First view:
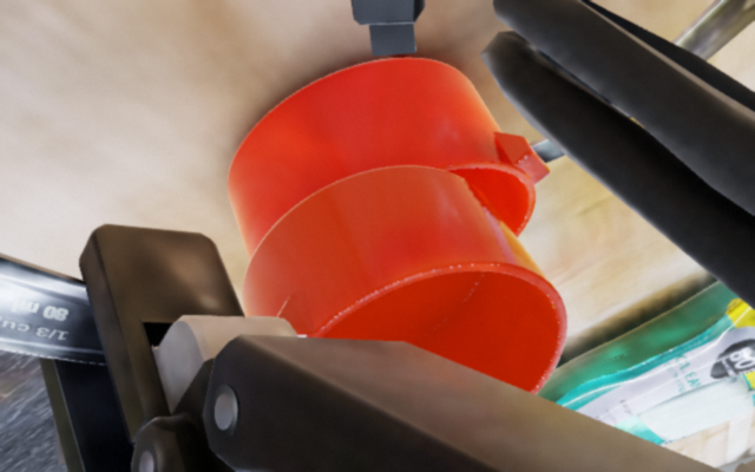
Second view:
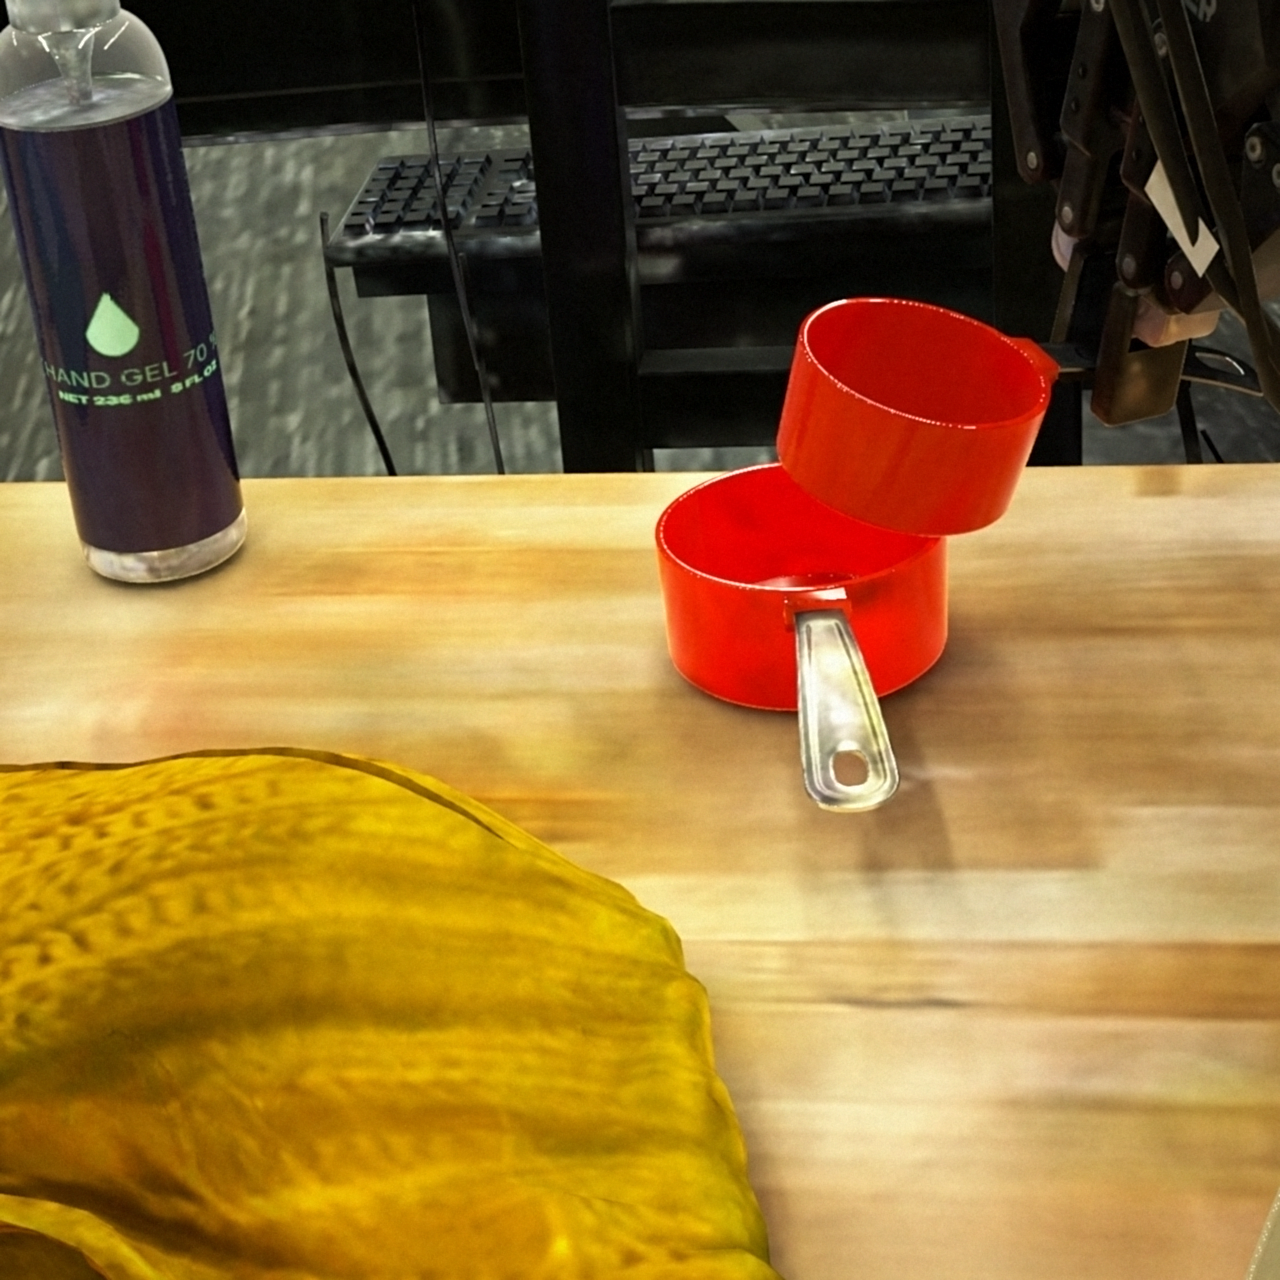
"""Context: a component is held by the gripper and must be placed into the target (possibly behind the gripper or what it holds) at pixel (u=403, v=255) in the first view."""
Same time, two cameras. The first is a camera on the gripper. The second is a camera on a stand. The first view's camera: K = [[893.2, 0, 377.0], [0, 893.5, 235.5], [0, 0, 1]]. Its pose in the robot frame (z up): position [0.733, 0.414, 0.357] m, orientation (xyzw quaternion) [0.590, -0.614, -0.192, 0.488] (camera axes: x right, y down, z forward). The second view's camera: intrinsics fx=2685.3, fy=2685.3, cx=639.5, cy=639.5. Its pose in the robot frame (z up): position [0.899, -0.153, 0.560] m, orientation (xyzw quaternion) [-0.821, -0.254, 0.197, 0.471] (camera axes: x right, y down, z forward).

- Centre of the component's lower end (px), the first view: (371,270)
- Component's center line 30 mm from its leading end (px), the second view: (923,368)
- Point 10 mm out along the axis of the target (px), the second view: (798,485)
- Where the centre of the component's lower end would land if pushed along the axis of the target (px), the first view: (354,232)
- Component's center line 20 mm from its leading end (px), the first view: (402,335)
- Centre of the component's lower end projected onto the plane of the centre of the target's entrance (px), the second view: (894,511)
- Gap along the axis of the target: 10.4 mm
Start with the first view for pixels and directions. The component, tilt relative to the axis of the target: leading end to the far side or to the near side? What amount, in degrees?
Far side, 16.7 degrees
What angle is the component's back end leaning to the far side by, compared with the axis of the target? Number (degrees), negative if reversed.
-16.7
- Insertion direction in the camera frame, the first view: [-0.37, -0.81, 0.45]
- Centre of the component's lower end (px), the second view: (893,473)
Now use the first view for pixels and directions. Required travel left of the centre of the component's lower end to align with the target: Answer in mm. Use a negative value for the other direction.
-8.2
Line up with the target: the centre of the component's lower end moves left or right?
Right
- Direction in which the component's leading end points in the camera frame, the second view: [-0.19, 0.81, 0.55]
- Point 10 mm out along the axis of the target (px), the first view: (419,289)
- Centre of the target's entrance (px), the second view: (800,522)
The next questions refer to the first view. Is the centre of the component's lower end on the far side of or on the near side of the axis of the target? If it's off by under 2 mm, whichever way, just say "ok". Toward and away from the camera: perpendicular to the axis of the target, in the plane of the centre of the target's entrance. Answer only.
Near side
